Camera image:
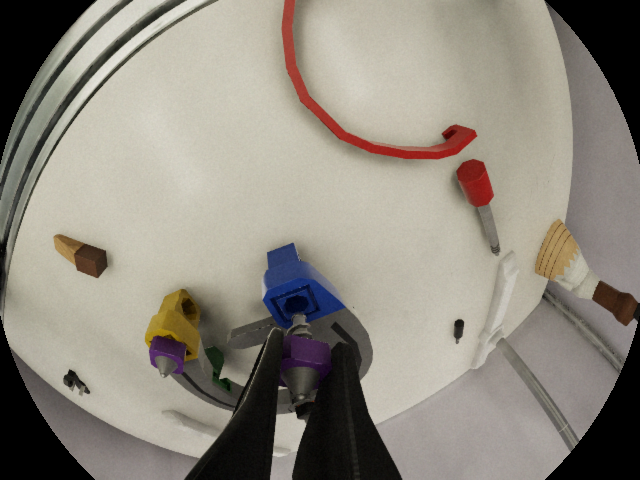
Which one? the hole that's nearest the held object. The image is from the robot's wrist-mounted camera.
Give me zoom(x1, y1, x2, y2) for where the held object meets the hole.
zoom(250, 280, 350, 380)
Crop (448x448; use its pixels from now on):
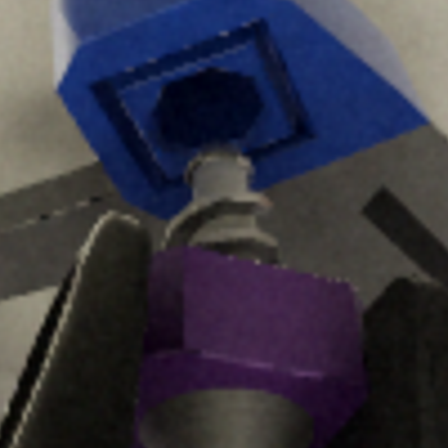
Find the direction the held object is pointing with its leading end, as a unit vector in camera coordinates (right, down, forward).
[-0.09, -0.42, 0.90]
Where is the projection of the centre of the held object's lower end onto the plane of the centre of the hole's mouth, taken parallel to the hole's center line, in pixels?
(208, 114)
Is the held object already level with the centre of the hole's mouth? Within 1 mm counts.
No
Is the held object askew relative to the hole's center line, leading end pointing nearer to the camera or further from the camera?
Further
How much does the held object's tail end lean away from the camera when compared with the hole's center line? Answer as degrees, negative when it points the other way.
-3
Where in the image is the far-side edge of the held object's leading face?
(223, 177)
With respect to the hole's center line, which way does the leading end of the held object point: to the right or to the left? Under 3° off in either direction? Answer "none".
Right
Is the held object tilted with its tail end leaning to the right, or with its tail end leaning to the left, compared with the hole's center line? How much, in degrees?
Left, 9°
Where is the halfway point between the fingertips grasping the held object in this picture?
(234, 340)
